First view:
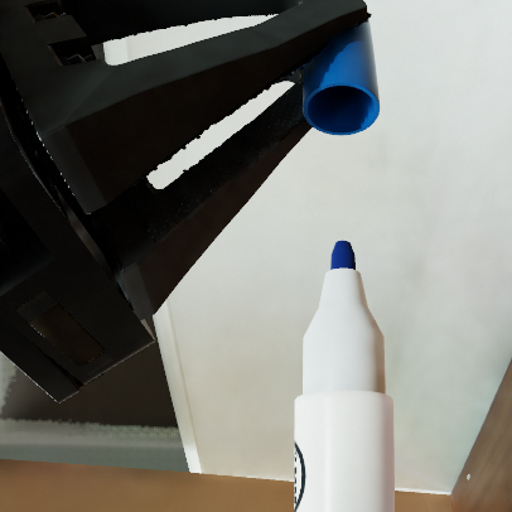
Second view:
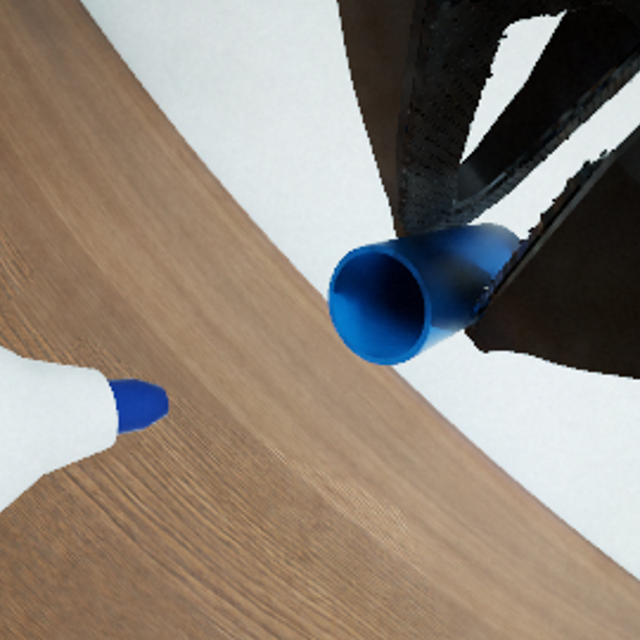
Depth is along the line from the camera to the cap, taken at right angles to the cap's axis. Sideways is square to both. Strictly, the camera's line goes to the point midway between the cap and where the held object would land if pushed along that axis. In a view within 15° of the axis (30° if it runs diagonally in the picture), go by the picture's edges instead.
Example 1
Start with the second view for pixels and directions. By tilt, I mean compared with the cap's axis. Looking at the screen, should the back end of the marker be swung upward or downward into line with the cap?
downward
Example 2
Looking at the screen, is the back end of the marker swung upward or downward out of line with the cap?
upward
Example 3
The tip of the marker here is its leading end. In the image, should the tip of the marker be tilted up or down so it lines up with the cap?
up
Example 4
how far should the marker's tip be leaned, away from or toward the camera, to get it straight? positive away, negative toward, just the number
+3°
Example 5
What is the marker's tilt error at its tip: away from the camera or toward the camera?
The tip is off by 3° toward the camera.
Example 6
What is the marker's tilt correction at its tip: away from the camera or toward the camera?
The tip needs 3° away from the camera.
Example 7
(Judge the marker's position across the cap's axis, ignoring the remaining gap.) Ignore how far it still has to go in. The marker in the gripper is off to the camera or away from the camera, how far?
To the camera, 0.9 mm.
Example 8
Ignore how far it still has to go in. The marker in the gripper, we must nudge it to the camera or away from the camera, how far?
Away from the camera, 0.9 mm.
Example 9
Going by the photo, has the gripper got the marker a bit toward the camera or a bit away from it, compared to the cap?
A bit toward the camera, 0.9 mm.
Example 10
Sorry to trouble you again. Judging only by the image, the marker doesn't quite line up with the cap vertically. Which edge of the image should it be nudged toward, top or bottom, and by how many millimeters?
Top, 1.4 mm
